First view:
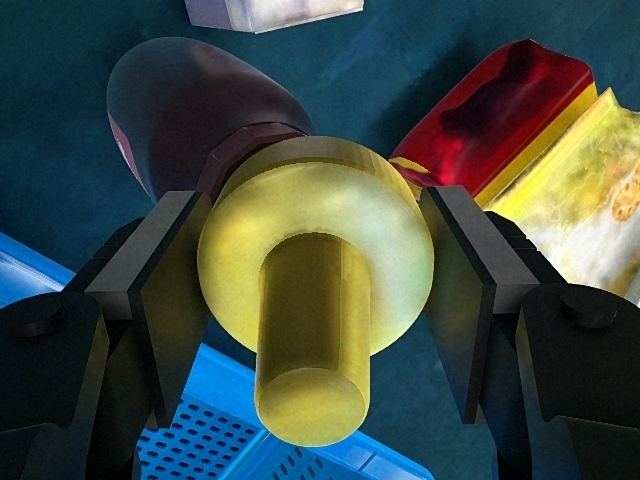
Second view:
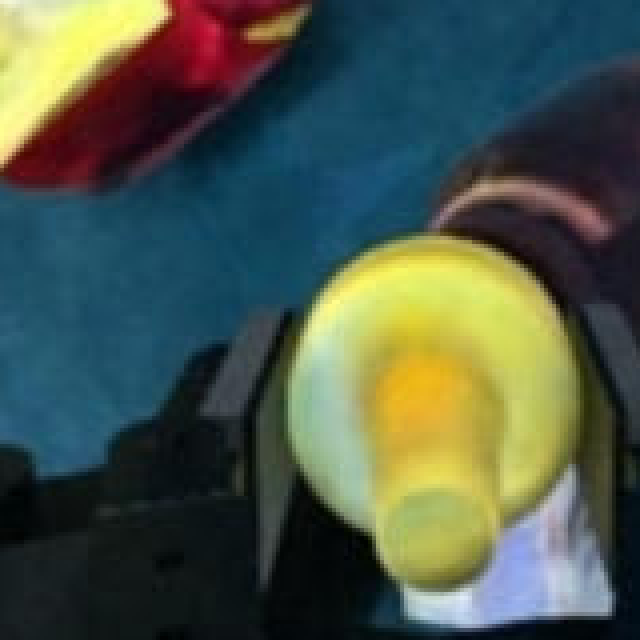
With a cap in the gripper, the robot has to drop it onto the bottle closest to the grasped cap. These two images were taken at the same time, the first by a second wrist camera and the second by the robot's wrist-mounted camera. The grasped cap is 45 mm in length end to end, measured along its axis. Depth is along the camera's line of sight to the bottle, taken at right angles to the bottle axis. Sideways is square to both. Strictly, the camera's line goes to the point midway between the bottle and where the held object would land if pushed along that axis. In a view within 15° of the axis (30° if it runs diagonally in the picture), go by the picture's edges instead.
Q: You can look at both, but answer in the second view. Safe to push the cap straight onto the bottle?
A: Not yet. Tilt the cap's tail end 18° up in the image and 19° away from the camera, pivoting on its leading end. Then push it straight on.
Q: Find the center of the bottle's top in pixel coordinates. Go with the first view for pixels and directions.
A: [282, 208]
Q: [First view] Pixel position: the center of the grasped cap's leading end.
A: [316, 237]
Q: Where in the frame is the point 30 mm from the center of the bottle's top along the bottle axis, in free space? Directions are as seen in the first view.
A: [345, 265]
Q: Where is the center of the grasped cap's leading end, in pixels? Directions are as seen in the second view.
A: [434, 367]
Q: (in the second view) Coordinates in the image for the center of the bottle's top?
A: [481, 325]
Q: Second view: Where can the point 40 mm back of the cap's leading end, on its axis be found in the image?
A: [436, 518]
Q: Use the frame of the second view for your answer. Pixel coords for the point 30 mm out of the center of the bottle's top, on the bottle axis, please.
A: [397, 402]
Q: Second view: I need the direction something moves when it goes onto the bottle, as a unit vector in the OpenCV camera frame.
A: [0.42, -0.14, 0.90]
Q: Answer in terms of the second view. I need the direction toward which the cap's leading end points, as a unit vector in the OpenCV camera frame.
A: [-0.01, -0.14, 0.99]
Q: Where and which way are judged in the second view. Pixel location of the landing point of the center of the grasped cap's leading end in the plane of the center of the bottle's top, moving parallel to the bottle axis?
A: [480, 325]
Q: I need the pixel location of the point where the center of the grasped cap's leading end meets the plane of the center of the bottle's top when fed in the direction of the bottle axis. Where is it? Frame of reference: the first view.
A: [283, 208]
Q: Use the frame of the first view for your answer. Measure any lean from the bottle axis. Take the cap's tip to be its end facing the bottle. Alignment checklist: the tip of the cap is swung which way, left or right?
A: right
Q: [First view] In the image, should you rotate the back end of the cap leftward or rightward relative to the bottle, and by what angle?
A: Rightward, 26°
